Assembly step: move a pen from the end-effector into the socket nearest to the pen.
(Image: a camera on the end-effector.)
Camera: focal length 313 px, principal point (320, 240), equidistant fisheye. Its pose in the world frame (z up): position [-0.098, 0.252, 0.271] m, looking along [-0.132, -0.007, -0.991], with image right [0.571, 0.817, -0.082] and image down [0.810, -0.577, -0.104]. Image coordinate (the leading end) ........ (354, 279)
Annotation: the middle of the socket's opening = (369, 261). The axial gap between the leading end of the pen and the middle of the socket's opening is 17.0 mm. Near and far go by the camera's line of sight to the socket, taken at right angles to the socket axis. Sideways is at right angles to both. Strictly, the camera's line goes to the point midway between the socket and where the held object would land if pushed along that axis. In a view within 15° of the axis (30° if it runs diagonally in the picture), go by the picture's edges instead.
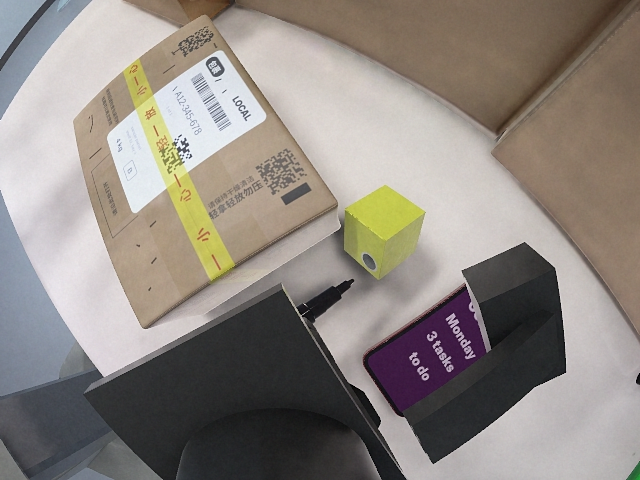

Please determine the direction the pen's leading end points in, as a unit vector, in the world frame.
[-0.01, 0.92, -0.39]
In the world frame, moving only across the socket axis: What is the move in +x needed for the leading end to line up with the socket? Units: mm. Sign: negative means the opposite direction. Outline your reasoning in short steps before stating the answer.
Move down in the image ≈ -3.5 mm, along [1.00, 0.01, 0.02]
Move away from the camera ≈ 2.2 mm, along [0.03, -0.40, -0.92]
x: -3.5 × 1.0 + 2.2 × 0.03 = -3.4 mm
Answer: -3.4
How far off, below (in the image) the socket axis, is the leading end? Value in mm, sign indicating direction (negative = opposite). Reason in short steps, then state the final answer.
Leading end at (354, 279), socket at (369, 261)
Gap along the axis ≈ 17.0 mm
Pushed straight in, it lands at (373, 265)
Its miss has a component of 5.3 px down in the image
Scale that way ≈ 1.51 px/mm
Offset = 5.3 / 1.51 = 3.5 mm
Answer: 3.5
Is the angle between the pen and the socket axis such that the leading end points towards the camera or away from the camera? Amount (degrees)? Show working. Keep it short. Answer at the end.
If it were straight, the pen would be seen about 66° from end-on
It's seen about 66° from end-on
Its rear end leans 66 - 66 = 0°
Answer: 0 deg
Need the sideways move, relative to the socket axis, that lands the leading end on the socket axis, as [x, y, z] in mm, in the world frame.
[-3.4, -0.9, -2.1]
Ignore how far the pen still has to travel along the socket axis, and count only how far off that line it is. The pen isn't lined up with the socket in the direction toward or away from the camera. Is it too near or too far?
Too near
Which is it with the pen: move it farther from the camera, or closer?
Move it farther from the camera, 2.2 mm.
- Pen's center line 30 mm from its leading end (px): (317, 306)
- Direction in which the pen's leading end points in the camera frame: [0.78, -0.50, 0.38]
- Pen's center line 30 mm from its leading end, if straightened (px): (317, 305)
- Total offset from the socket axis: 4.1 mm
